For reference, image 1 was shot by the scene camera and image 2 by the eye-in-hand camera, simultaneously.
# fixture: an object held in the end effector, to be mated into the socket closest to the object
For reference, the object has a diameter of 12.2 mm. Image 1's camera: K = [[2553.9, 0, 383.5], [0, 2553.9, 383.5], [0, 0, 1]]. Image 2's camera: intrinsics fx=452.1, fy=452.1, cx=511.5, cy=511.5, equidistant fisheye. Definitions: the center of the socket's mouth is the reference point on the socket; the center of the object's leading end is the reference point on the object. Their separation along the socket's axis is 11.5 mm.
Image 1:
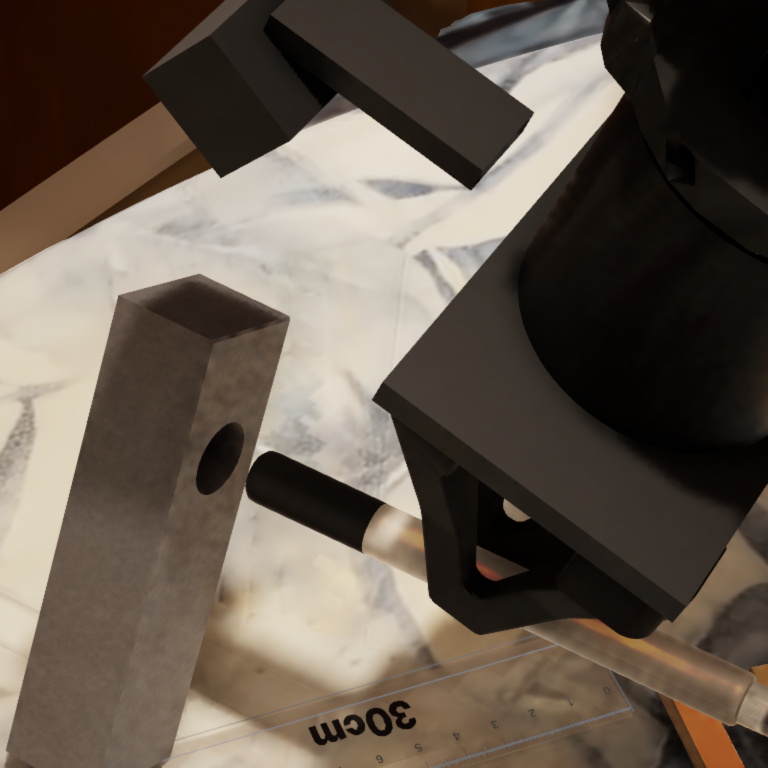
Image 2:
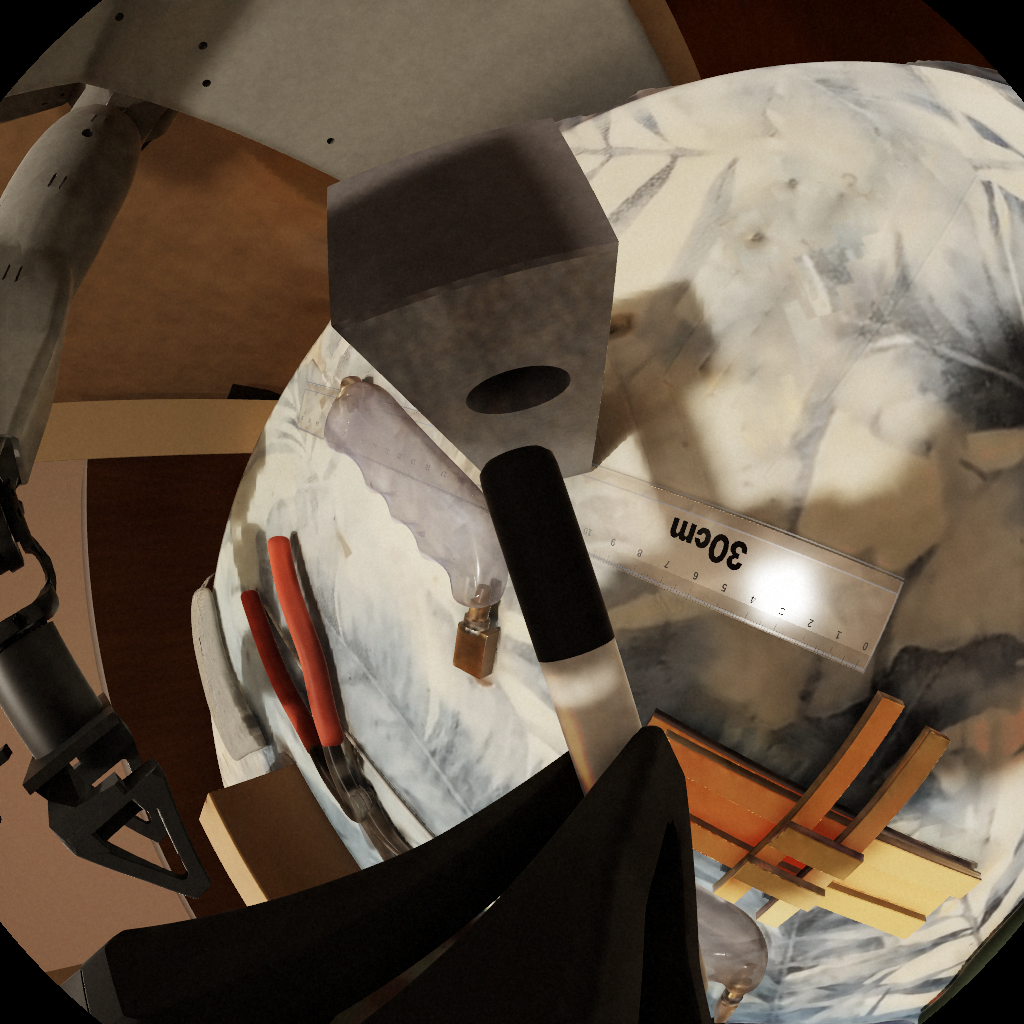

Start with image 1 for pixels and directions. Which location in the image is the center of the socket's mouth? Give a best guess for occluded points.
(220, 458)
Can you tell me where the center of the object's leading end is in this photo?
(256, 473)
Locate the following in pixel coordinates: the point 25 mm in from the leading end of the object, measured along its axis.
(354, 518)
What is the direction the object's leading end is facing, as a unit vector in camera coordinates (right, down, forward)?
[-0.86, -0.39, 0.32]
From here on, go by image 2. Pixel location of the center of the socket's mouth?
(518, 391)
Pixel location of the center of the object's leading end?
(513, 458)
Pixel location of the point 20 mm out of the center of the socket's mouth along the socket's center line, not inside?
(548, 507)
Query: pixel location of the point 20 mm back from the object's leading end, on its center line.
(555, 582)
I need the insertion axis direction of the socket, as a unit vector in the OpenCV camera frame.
[-0.23, -0.96, 0.15]
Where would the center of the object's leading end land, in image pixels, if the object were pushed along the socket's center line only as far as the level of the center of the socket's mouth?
(497, 391)
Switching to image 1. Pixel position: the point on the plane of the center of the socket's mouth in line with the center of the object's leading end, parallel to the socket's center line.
(215, 451)
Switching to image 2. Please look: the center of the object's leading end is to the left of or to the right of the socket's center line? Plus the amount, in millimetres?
3.4 mm left
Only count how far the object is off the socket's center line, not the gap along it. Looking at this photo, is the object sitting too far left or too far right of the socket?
It's sitting too far left.
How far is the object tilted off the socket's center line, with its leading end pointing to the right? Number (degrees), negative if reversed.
-4.8
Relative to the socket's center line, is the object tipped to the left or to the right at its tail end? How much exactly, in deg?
4.8 degrees right
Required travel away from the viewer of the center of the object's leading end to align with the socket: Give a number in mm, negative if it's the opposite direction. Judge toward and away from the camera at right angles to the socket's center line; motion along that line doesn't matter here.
2.3
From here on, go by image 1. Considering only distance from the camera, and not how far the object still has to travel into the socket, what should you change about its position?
Move it farther from the camera
